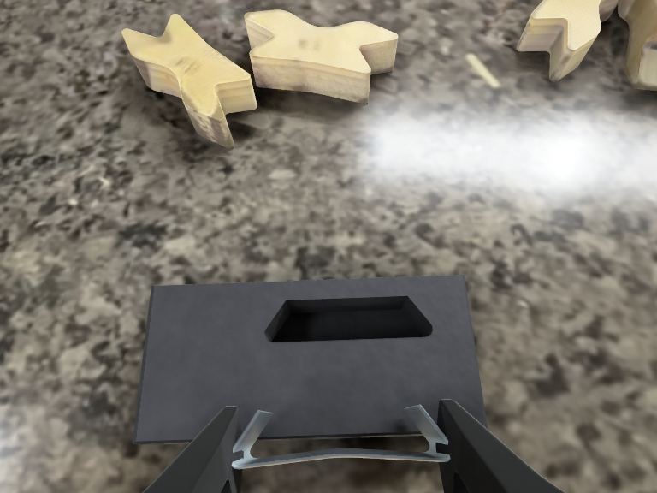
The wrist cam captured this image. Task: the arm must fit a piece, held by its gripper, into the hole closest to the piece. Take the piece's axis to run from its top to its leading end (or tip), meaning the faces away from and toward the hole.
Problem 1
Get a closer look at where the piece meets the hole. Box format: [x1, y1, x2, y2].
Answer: [160, 153, 500, 493]
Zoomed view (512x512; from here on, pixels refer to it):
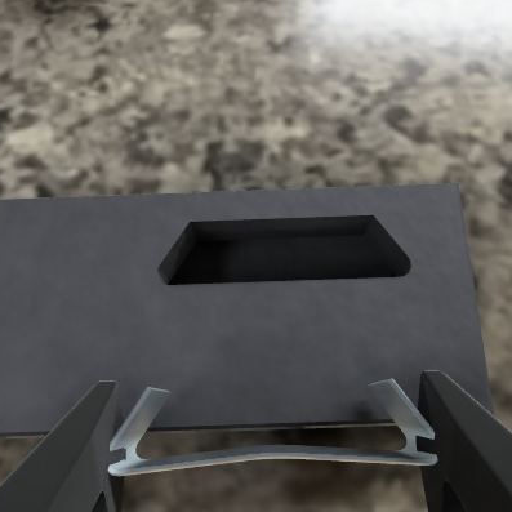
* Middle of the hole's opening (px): [283, 249]
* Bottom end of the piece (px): [270, 422]
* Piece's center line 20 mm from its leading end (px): [271, 425]
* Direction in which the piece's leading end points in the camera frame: [0.01, 0.35, 0.94]
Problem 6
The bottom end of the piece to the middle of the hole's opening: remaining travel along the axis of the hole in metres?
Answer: Unclear when looking along the axis: about 0.0000 to 0.0090 m. A side view would settle it.
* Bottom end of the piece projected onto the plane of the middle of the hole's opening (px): [270, 423]
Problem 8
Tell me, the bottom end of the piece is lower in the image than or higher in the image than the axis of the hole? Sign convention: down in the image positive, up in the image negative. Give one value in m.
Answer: 0.0305
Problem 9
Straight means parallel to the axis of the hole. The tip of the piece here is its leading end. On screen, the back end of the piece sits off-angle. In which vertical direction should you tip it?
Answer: Up
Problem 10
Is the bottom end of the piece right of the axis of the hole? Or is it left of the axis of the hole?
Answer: Left
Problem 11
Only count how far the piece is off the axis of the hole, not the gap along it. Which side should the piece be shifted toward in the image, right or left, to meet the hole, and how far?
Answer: Right, 2.7 mm
